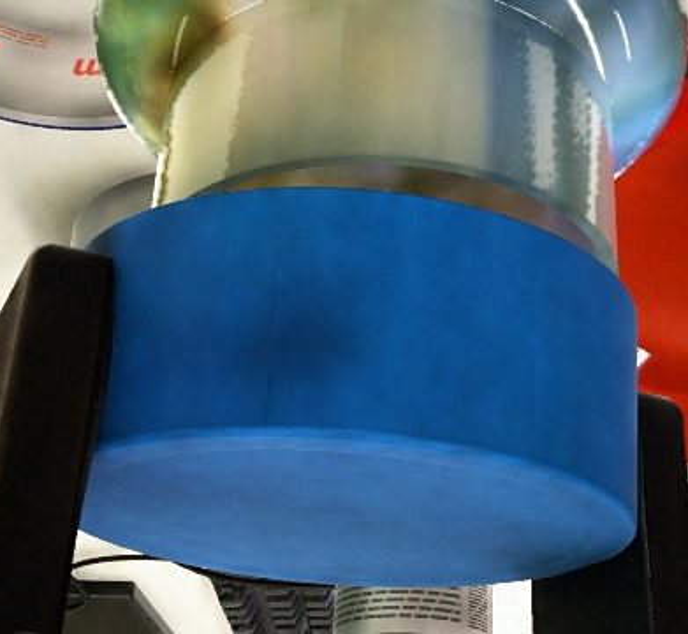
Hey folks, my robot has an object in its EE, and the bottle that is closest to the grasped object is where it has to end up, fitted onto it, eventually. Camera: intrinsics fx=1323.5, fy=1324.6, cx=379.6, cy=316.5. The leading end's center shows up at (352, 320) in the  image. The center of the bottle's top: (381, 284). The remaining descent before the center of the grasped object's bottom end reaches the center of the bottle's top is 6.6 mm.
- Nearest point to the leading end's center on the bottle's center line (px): (379, 338)
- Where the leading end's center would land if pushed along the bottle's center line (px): (355, 265)
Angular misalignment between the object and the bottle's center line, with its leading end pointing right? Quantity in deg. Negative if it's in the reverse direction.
1
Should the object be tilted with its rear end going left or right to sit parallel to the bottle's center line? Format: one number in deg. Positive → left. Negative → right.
-1
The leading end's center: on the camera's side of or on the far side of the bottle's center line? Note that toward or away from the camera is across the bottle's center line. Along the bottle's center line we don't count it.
Camera's side
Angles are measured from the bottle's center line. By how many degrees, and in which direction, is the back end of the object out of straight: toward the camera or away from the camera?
3°, away from the camera
